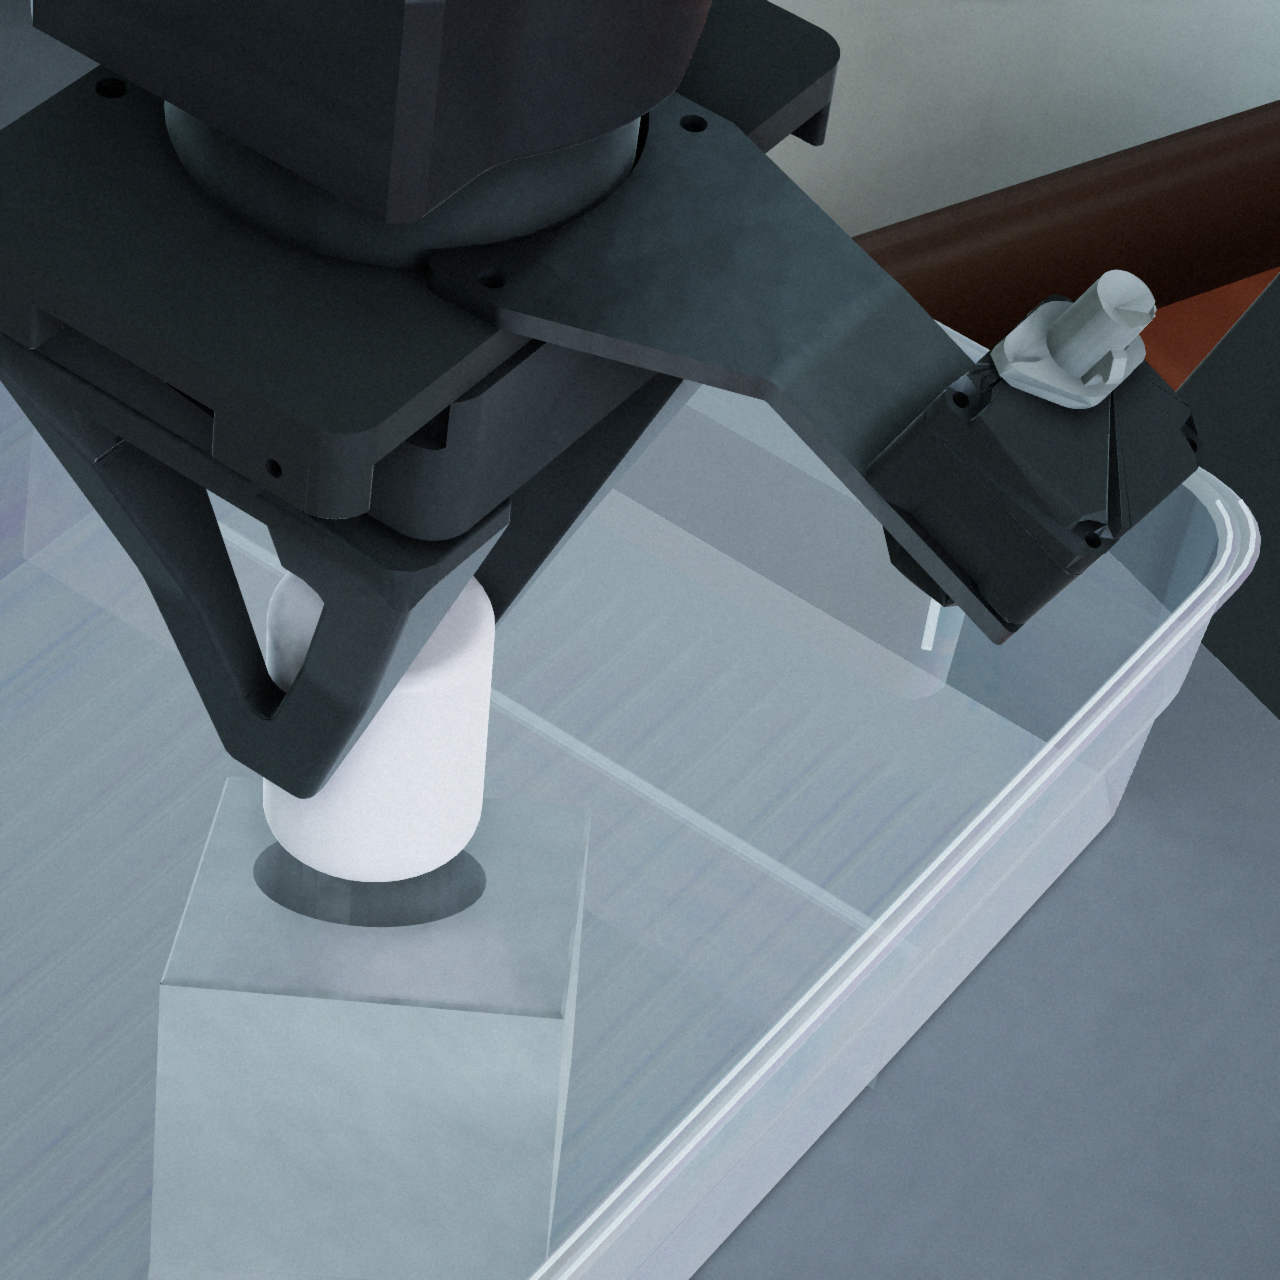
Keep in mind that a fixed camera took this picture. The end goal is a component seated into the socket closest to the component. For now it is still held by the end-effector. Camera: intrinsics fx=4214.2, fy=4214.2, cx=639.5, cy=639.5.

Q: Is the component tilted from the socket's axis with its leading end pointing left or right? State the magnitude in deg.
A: 0 degrees

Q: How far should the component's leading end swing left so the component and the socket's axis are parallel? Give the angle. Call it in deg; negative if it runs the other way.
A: 0

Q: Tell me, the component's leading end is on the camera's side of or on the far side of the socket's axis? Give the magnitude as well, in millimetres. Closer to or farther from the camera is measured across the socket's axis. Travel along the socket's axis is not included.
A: 0.2 mm to the far side

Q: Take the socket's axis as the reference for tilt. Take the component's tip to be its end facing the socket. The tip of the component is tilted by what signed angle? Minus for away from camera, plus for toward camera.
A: -20°

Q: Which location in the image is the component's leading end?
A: (372, 809)

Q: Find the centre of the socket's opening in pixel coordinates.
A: (369, 874)

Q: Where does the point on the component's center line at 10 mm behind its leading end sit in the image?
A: (374, 758)

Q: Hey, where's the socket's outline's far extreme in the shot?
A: (372, 825)

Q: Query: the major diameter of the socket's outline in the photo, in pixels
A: 232

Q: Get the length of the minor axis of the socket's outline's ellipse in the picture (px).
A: 101

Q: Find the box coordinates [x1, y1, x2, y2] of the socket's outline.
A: [253, 825, 485, 927]

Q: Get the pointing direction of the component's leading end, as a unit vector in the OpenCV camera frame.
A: [-0.08, 0.73, 0.68]

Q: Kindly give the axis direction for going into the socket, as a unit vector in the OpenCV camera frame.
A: [-0.07, 0.92, 0.38]

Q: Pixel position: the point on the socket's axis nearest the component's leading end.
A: (373, 810)

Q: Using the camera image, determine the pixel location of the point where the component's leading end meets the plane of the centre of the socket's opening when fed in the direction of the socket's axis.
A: (368, 874)
